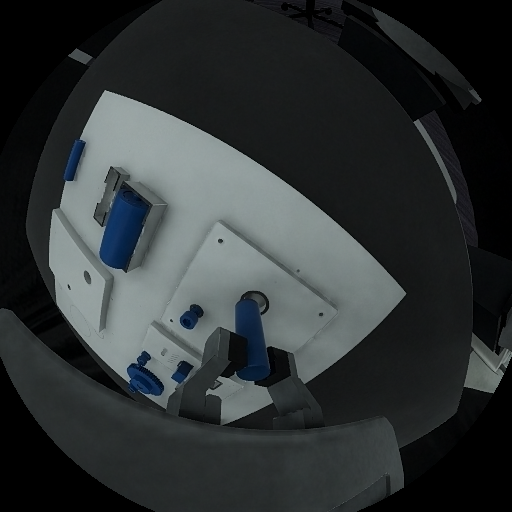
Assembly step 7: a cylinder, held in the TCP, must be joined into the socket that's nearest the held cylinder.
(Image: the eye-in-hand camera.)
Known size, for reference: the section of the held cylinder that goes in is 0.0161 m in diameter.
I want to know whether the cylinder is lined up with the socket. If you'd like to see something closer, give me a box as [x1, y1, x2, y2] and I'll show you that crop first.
[160, 270, 300, 410]
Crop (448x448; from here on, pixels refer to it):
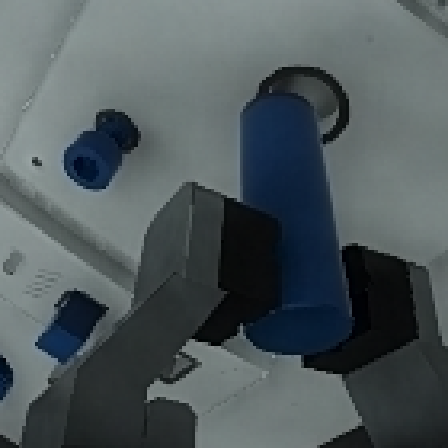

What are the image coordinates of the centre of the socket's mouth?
(301, 108)

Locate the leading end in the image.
(278, 119)

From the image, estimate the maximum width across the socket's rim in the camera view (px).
75

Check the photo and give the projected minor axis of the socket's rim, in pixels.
63

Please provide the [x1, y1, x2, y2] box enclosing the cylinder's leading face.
[239, 89, 317, 148]

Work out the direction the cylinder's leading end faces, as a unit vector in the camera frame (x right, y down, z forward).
[-0.09, -0.43, 0.90]

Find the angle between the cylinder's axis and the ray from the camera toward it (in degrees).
41

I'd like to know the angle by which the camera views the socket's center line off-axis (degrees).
31

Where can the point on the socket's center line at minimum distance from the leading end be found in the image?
(292, 140)

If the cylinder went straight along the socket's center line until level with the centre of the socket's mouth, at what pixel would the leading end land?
(289, 88)

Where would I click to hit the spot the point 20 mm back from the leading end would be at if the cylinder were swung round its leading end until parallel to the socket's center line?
(258, 176)

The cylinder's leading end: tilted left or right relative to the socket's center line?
left

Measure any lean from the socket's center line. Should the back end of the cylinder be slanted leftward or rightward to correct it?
It should be slanted leftward.

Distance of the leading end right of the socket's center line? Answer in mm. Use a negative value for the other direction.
-4.0

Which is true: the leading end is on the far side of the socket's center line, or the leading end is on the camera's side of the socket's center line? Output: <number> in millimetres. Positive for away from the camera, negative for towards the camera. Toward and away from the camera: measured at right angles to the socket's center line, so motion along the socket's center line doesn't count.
-4.0

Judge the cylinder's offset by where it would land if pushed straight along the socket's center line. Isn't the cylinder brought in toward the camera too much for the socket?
Yes

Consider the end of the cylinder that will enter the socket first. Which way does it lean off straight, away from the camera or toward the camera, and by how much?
Toward the camera, 6°
